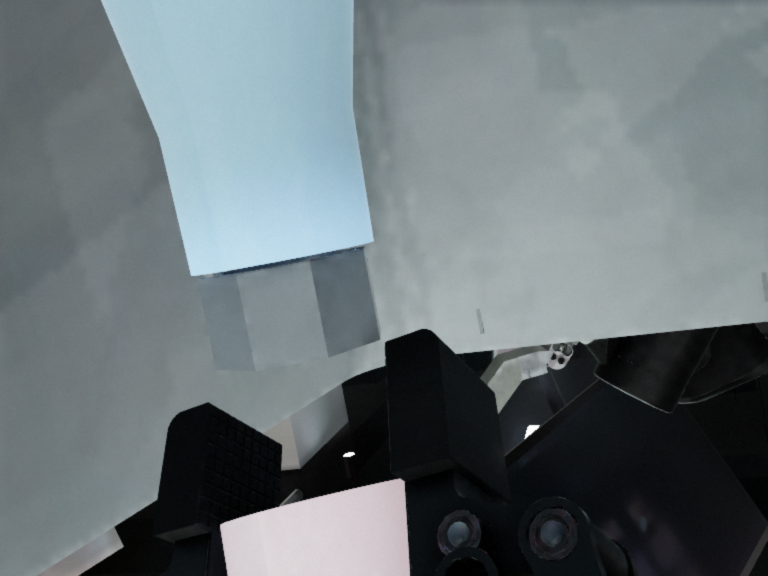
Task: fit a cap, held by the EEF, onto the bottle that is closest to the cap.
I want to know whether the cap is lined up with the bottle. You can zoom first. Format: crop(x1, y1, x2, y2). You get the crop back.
crop(130, 226, 480, 576)
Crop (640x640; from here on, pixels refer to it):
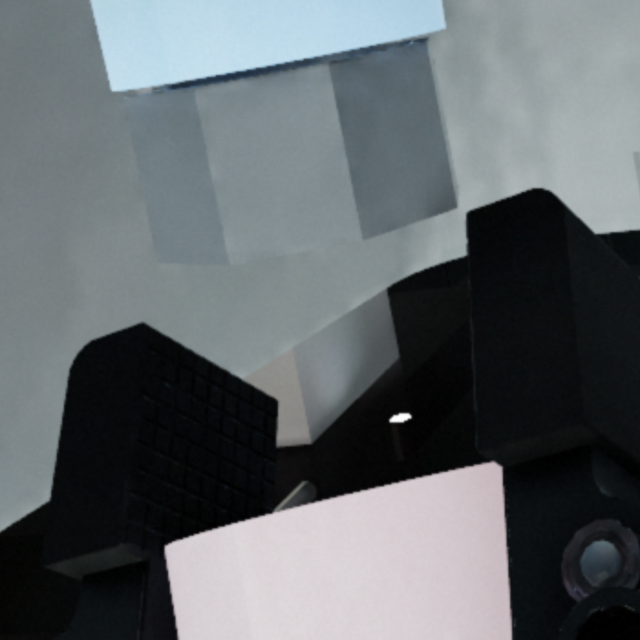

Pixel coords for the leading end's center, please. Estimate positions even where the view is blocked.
[369, 498]

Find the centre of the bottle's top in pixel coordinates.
[314, 225]

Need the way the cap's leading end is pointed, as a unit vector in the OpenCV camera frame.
[-0.23, -0.93, 0.29]

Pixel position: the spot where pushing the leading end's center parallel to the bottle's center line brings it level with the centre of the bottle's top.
[318, 241]

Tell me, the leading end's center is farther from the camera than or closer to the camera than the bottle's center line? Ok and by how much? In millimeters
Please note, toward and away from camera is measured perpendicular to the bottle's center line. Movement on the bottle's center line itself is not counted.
8 mm closer

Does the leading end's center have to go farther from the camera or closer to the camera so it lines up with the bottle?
farther

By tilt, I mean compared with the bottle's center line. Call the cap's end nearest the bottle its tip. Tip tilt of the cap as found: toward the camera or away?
As found, the tip is tilted 22° away from the camera.

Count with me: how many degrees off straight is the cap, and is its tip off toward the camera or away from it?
22 degrees, away from the camera.
